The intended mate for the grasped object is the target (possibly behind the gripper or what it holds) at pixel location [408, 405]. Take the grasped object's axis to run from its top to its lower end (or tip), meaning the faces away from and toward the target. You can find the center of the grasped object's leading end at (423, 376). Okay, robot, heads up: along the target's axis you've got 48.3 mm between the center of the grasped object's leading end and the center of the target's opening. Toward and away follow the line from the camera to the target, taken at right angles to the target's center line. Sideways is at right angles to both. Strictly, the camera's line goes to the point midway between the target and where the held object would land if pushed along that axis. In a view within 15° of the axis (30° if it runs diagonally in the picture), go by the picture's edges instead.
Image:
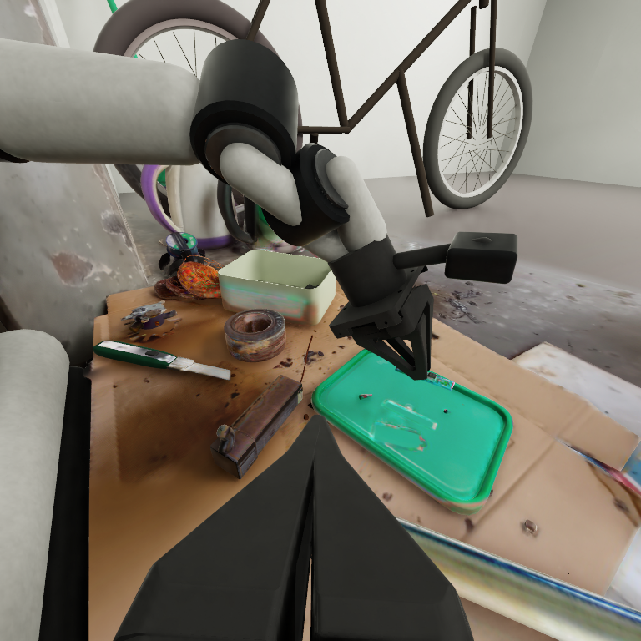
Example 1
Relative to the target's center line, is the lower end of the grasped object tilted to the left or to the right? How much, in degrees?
Right, 5°
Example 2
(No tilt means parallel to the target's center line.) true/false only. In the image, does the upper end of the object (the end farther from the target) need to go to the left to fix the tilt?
false
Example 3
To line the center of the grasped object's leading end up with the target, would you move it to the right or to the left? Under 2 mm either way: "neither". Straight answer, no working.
Left
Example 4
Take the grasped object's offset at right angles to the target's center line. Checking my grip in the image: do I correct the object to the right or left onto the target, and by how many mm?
Left, 6.3 mm
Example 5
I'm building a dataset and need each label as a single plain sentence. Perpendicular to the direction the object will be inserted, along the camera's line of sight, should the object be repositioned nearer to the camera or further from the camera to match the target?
It should be repositioned further from the camera.
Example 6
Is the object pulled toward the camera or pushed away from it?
pulled
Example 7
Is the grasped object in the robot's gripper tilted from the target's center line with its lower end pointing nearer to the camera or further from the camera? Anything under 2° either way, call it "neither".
Further
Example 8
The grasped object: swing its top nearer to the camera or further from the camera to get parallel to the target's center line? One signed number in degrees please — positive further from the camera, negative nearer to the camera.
4
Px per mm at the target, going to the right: 1.0
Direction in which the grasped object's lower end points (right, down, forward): [0.09, 0.82, 0.56]
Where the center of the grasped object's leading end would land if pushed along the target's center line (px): (414, 408)
